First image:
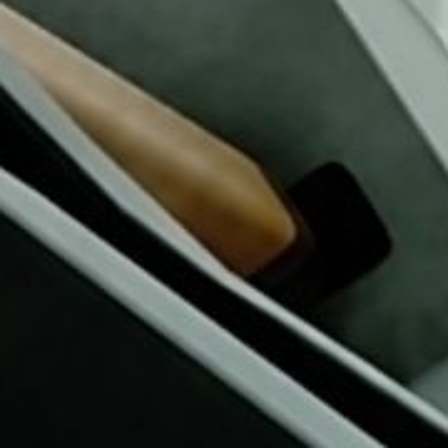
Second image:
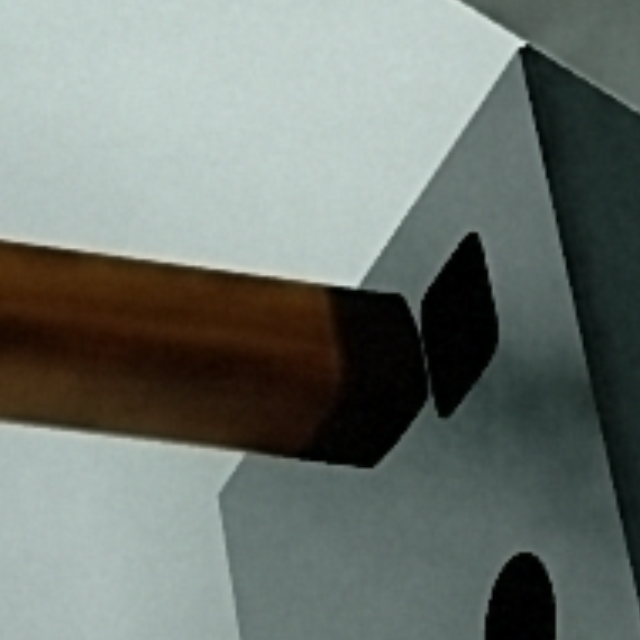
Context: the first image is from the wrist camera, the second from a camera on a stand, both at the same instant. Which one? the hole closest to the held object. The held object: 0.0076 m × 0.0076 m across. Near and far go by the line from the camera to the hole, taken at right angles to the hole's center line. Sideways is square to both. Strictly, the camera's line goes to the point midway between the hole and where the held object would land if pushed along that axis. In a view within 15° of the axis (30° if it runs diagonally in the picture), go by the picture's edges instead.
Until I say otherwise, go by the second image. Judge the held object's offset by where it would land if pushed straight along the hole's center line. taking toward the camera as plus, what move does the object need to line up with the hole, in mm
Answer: -1.2 mm

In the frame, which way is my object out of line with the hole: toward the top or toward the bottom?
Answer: bottom

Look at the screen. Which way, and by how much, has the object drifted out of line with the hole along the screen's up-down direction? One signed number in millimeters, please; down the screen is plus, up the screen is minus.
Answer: +3.4 mm

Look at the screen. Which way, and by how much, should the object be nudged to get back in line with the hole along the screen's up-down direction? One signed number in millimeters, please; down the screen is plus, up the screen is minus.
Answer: -3.4 mm
